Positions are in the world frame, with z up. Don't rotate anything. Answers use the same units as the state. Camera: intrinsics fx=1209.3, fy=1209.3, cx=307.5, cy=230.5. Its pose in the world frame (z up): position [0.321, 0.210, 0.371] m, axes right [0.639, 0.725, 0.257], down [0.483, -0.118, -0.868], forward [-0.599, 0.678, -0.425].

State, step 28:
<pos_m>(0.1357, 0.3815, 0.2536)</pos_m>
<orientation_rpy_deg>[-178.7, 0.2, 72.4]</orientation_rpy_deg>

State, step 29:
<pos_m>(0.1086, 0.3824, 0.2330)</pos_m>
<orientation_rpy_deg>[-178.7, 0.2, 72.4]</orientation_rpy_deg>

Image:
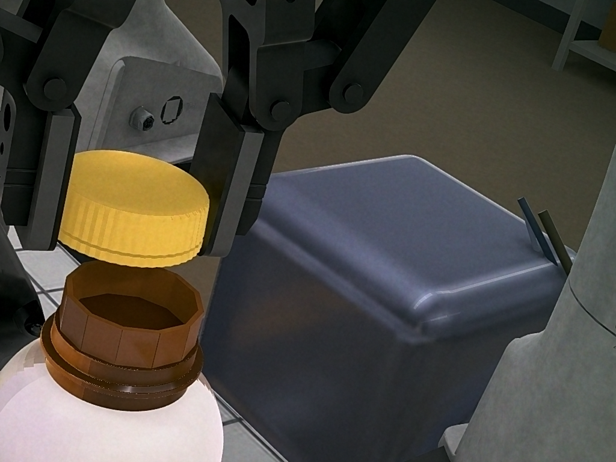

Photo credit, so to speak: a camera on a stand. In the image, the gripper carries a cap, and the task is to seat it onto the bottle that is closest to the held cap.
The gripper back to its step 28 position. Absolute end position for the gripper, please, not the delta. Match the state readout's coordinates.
(0.1357, 0.3815, 0.2536)

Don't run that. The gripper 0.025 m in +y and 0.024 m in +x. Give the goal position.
(0.1326, 0.4074, 0.2330)

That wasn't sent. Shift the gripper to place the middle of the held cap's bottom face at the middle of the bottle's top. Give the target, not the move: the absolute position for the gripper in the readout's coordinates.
(0.1239, 0.3779, 0.2242)
